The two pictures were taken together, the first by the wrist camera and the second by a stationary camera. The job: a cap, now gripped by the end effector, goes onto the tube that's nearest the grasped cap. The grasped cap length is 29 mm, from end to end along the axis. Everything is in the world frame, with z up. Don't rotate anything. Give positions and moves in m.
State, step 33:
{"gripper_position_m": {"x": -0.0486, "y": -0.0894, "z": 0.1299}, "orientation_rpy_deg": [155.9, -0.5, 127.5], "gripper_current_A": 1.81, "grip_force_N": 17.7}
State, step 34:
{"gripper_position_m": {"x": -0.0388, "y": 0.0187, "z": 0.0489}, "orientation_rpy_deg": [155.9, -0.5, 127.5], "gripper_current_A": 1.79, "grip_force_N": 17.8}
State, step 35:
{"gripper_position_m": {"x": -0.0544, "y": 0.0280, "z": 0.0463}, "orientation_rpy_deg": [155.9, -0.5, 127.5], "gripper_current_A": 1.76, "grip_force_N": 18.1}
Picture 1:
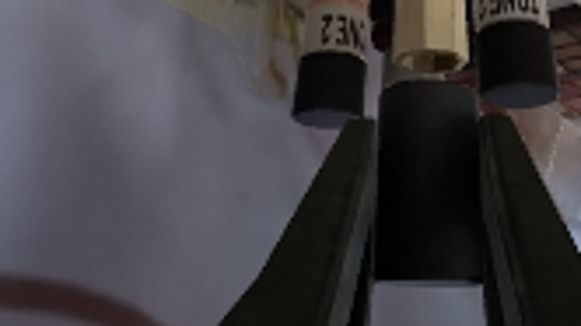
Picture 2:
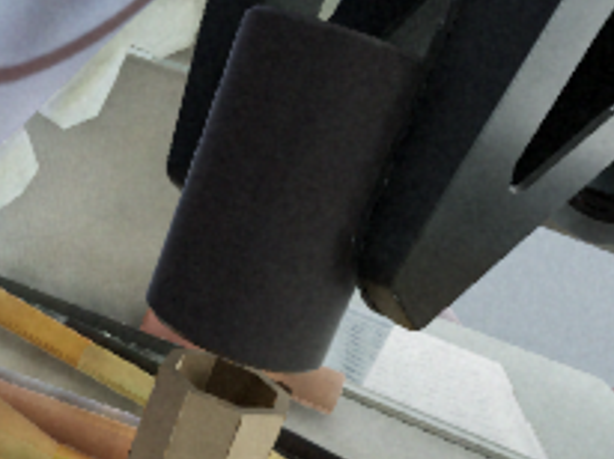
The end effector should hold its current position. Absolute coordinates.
{"x": -0.0544, "y": 0.0280, "z": 0.0463}
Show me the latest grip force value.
18.1 N
